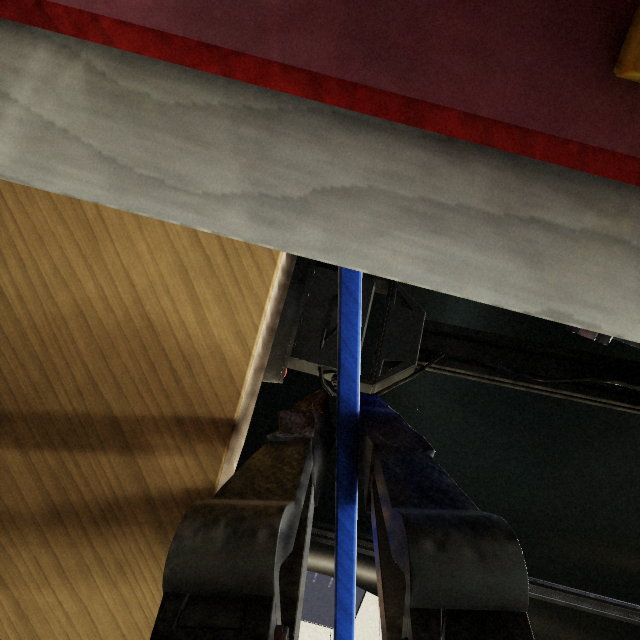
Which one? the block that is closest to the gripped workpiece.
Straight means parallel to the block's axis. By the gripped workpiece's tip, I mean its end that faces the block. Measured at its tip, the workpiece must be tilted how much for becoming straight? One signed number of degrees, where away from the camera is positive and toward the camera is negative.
-6.4°
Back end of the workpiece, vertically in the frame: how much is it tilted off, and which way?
14.7°, up
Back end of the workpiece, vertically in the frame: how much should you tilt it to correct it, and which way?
14.7°, down
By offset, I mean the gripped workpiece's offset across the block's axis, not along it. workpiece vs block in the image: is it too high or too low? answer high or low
high
